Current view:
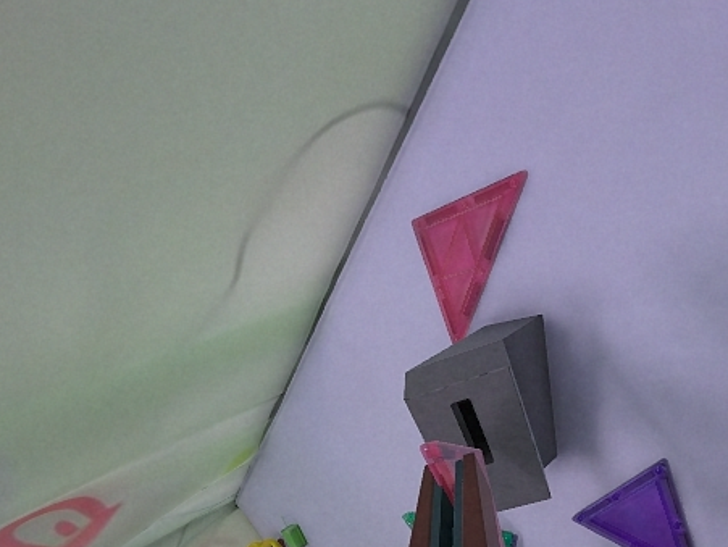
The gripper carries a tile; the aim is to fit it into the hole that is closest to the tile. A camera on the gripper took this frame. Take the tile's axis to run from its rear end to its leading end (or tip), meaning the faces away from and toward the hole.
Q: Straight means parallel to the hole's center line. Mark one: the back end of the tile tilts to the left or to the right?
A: left

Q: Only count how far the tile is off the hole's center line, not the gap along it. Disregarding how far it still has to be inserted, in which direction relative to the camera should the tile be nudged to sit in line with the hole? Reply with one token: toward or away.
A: toward

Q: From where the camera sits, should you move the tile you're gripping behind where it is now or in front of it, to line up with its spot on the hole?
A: In front

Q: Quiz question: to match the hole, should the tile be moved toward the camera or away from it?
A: Toward it
